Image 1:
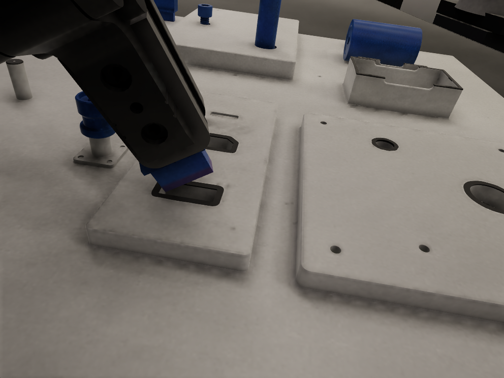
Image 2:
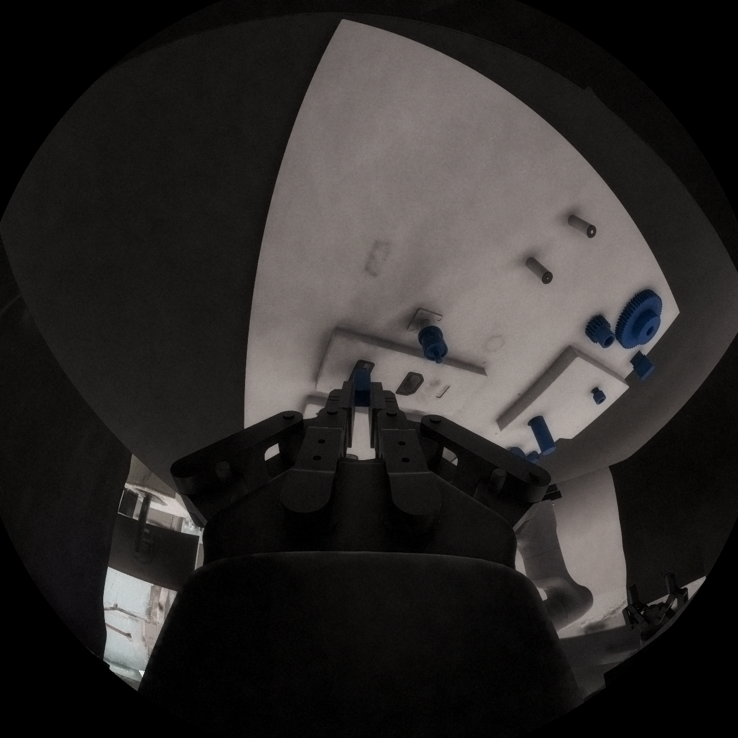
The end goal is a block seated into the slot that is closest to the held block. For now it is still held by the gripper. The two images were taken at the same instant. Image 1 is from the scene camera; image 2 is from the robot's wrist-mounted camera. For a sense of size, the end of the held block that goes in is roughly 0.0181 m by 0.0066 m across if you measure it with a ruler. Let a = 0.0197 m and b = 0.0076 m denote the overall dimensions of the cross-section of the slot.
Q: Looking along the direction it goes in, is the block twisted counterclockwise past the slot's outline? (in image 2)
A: Yes.
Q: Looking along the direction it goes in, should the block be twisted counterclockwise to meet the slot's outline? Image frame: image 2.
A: No.
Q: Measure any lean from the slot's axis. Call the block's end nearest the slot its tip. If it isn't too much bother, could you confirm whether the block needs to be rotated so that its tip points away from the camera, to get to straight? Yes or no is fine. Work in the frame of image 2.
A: No
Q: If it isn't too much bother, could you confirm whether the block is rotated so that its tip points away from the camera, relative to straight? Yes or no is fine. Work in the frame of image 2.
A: Yes
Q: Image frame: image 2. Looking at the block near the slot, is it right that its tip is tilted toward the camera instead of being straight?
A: No
